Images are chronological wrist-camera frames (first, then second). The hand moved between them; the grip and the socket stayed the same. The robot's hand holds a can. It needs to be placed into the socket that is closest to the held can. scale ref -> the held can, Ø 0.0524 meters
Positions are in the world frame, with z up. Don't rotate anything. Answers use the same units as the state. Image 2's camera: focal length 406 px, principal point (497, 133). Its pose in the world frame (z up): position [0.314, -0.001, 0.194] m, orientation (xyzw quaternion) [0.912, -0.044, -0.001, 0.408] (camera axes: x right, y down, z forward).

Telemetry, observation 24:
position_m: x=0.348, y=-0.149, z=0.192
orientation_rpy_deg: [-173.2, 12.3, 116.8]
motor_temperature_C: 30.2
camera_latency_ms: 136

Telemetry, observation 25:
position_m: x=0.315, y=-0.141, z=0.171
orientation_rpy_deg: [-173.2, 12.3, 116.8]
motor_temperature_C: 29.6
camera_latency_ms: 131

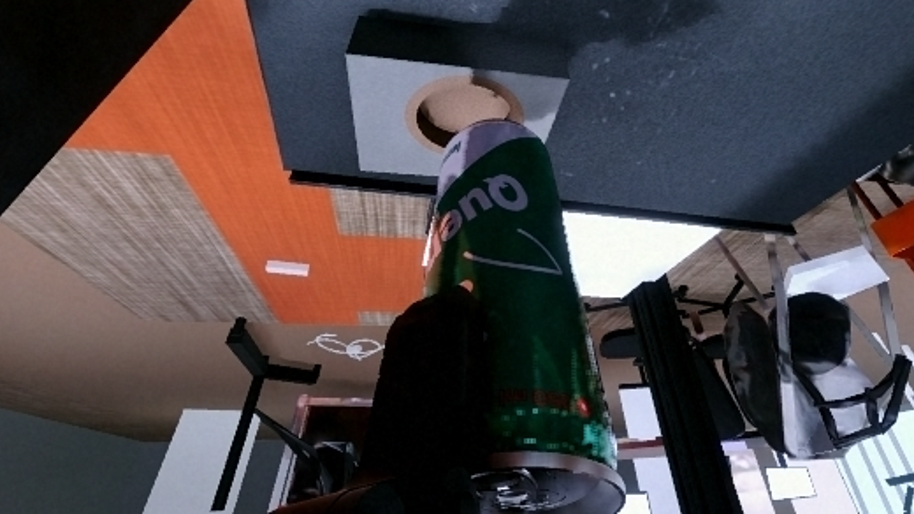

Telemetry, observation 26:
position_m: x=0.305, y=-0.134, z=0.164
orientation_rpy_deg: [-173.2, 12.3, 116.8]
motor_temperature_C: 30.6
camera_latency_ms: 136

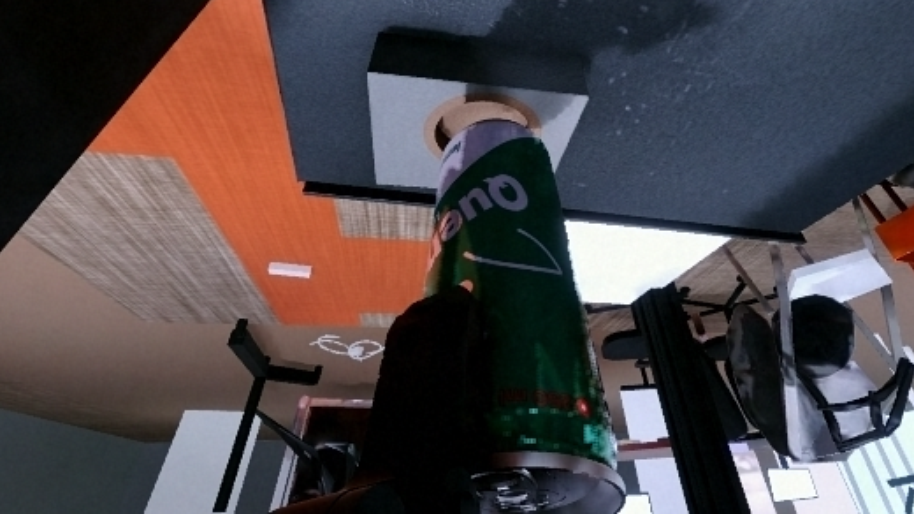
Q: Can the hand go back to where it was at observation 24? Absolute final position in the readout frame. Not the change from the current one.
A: x=0.348, y=-0.149, z=0.192

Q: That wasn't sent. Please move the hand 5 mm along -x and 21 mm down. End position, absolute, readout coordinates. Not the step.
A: x=0.300, y=-0.134, z=0.143
